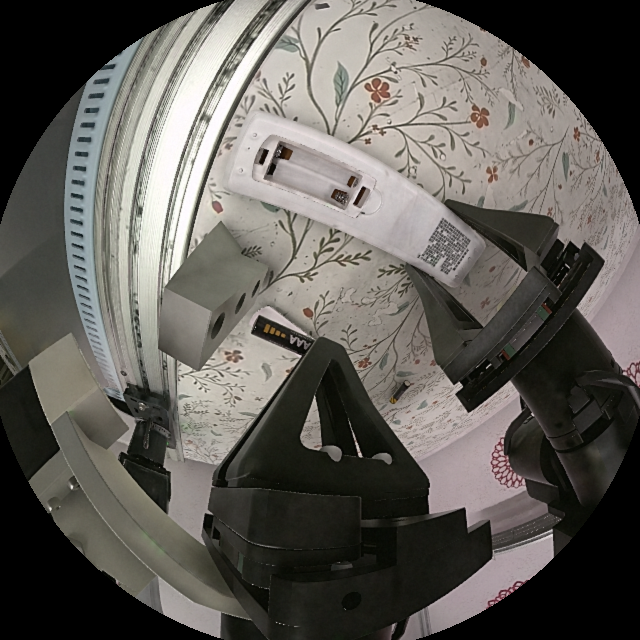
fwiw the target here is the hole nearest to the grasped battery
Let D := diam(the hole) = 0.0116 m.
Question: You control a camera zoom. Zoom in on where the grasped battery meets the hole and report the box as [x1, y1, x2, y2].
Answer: [190, 240, 330, 380]
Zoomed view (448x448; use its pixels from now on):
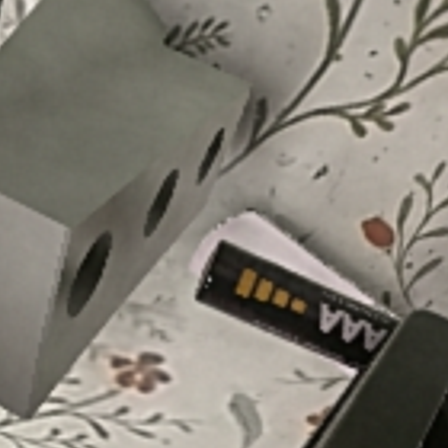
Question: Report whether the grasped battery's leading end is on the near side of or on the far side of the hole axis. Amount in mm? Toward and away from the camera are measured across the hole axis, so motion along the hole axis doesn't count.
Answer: Can't tell exactly from this view: somewhere between 6 mm to the near side and 5 mm to the far side. I'd look again from closer, or from another side.
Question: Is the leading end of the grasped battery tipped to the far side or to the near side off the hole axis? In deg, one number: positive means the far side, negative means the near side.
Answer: -11
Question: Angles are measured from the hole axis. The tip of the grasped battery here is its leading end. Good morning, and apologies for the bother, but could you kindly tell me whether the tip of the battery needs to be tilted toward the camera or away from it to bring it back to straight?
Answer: Away
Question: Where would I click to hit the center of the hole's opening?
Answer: [161, 203]
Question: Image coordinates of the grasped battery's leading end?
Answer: [205, 268]
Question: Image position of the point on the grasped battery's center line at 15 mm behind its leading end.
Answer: [294, 307]
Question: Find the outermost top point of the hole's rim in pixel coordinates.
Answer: [177, 168]
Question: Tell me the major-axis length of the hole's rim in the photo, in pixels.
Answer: 77 px
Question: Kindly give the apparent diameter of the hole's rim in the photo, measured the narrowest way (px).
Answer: 15 px
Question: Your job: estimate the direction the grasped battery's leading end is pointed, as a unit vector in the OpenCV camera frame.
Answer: [-0.85, -0.41, -0.32]
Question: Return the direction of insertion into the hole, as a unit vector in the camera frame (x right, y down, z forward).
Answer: [-0.90, -0.41, -0.14]
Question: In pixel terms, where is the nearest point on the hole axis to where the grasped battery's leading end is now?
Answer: [221, 231]
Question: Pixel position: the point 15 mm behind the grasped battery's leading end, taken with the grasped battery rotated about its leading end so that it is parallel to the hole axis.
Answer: [295, 309]
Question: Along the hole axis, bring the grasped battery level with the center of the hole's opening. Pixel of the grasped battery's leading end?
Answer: [145, 240]
